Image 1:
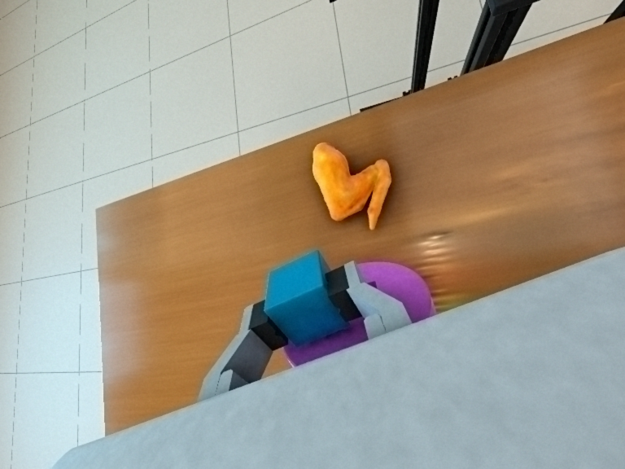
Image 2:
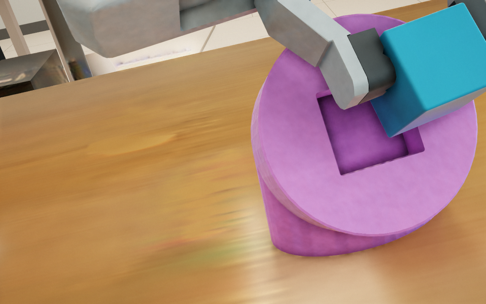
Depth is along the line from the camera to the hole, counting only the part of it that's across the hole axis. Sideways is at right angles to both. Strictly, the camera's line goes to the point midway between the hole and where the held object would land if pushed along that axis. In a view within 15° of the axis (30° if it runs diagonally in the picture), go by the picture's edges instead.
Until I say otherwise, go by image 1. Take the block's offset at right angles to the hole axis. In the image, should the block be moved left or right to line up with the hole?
Right
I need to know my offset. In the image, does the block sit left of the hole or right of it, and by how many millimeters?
Left of it, 15.5 mm
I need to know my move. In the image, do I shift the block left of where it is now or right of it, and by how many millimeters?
Right of it, 15.5 mm
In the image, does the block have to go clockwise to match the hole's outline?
Yes.
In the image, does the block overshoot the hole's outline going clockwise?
No.
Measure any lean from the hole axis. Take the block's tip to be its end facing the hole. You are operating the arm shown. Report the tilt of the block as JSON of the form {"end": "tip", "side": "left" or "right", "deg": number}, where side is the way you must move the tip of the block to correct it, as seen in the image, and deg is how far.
{"end": "tip", "side": "left", "deg": 6}
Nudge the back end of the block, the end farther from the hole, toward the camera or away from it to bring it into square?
Away from it
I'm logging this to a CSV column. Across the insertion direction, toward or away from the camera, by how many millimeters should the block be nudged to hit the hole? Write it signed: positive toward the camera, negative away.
-2.3
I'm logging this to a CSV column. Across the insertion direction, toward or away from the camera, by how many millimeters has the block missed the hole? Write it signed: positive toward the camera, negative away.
2.3
